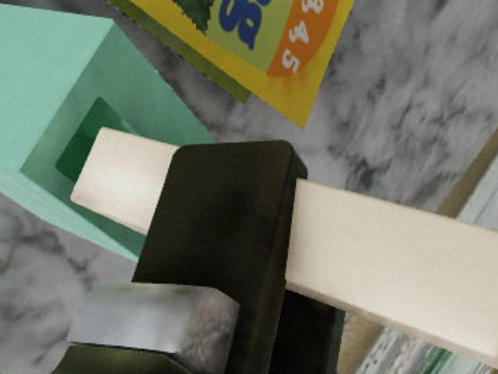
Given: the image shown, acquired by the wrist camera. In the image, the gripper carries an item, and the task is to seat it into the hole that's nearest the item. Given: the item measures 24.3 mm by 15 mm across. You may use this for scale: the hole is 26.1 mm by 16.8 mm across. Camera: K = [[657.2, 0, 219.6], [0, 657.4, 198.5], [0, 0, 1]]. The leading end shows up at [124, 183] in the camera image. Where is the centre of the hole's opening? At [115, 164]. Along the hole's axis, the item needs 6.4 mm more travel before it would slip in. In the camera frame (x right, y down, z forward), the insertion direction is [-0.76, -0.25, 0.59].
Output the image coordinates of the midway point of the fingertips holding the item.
[273, 199]

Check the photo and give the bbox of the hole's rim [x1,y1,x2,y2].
[53, 94, 166, 225]

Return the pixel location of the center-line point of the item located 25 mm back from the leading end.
[222, 215]

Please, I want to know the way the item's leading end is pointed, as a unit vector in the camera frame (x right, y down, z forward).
[-0.78, -0.24, 0.58]

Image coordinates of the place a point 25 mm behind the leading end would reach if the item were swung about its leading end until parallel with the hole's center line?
[219, 217]

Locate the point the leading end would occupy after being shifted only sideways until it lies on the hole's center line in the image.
[136, 171]

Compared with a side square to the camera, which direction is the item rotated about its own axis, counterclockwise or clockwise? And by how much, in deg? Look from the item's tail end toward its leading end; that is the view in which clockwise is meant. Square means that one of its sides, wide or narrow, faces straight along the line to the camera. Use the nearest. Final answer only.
7° clockwise

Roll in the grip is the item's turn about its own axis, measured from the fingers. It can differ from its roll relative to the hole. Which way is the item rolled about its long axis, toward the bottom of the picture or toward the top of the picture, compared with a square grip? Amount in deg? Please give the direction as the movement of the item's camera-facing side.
11° down

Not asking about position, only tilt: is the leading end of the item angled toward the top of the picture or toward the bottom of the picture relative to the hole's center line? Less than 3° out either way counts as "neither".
neither

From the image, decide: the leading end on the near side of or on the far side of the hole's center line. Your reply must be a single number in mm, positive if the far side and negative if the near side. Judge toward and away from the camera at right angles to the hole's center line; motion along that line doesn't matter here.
-2.0

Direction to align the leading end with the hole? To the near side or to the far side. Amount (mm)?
2.0 mm to the far side

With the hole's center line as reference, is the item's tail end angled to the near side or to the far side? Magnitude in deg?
1° to the far side

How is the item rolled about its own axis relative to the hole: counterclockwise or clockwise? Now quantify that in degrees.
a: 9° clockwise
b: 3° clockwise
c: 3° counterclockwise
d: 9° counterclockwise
d

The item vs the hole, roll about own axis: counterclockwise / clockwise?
Counterclockwise
